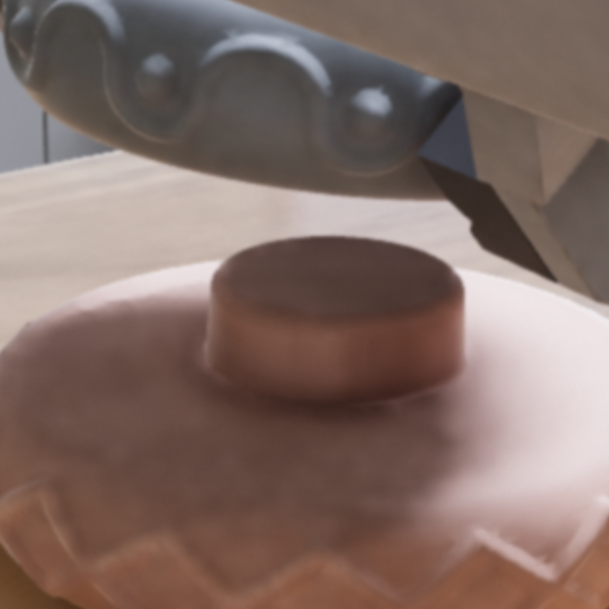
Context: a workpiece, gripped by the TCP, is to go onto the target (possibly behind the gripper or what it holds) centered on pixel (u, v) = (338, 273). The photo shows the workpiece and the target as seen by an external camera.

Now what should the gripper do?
Tilt the workpiece's rear end 6.0° to the left and 3.9° toward the viewer, pivoting on its lower end. Shift the workpiece 3.5 mm to the right. Then slide it straight on.

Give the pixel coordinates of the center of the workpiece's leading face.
(306, 130)

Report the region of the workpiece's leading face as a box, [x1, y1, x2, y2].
[26, 65, 582, 210]

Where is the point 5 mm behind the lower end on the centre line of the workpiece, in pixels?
(313, 81)

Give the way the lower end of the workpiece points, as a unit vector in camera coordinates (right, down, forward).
[-0.14, 0.93, 0.34]

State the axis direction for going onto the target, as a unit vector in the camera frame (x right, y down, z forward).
[-0.03, 0.91, 0.41]

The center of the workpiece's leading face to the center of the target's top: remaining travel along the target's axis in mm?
14.4 mm

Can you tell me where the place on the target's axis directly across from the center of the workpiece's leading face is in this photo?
(342, 135)

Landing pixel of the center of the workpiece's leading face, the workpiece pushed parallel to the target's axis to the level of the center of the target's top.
(303, 268)
